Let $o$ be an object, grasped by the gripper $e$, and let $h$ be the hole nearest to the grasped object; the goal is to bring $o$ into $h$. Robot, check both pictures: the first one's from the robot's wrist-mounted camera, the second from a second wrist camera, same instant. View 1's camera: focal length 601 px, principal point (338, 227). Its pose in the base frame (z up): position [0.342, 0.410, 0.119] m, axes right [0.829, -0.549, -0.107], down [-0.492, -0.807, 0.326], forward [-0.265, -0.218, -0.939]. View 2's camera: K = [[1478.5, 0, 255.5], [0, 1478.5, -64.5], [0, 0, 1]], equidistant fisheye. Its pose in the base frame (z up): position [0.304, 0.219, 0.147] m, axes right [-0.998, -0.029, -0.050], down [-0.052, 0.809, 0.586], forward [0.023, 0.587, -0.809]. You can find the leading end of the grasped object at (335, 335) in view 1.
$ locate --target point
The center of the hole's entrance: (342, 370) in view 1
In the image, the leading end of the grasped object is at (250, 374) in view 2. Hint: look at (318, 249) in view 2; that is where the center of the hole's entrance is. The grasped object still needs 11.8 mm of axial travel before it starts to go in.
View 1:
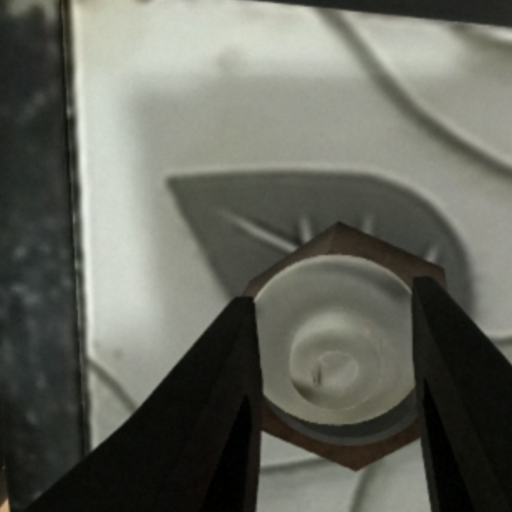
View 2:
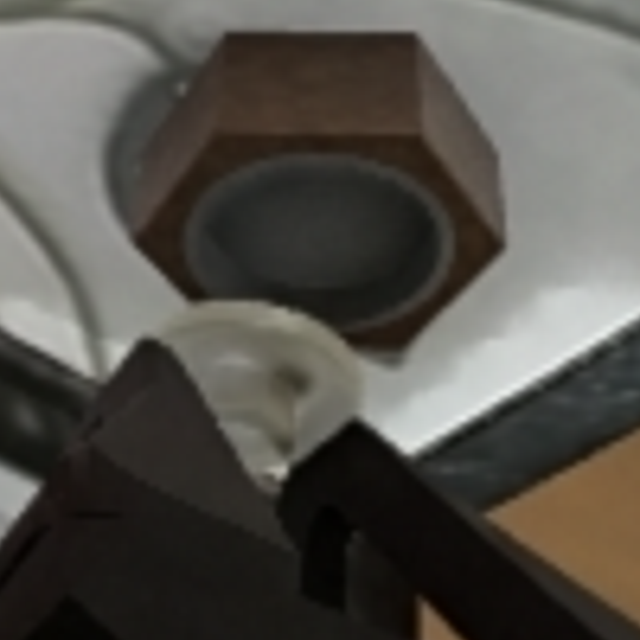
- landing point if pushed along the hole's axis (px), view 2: (255, 305)

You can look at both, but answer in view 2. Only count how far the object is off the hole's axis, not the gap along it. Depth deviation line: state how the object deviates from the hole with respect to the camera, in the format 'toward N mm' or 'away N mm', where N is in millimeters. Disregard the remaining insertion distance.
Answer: away 11.8 mm

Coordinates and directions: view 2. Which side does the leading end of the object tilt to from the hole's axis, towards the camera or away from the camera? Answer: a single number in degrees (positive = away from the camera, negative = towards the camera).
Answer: 3

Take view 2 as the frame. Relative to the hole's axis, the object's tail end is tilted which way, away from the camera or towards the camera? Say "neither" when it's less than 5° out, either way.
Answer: neither
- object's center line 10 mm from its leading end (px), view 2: (239, 434)

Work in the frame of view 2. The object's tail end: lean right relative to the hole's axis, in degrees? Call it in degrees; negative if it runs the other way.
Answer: -5

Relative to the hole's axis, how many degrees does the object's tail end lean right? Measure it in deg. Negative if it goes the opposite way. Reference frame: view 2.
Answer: -5
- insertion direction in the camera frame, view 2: [0.05, -0.59, 0.81]
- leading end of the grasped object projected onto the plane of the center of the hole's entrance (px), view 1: (342, 304)
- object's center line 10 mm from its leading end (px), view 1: (335, 368)
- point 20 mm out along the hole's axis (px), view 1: (330, 438)
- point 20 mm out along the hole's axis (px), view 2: (315, 372)

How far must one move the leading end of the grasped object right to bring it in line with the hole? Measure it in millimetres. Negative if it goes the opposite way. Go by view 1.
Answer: 2.4

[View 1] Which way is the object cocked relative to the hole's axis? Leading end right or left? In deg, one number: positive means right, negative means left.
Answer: -6

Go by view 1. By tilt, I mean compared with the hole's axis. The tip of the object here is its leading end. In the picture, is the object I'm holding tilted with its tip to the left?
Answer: Yes
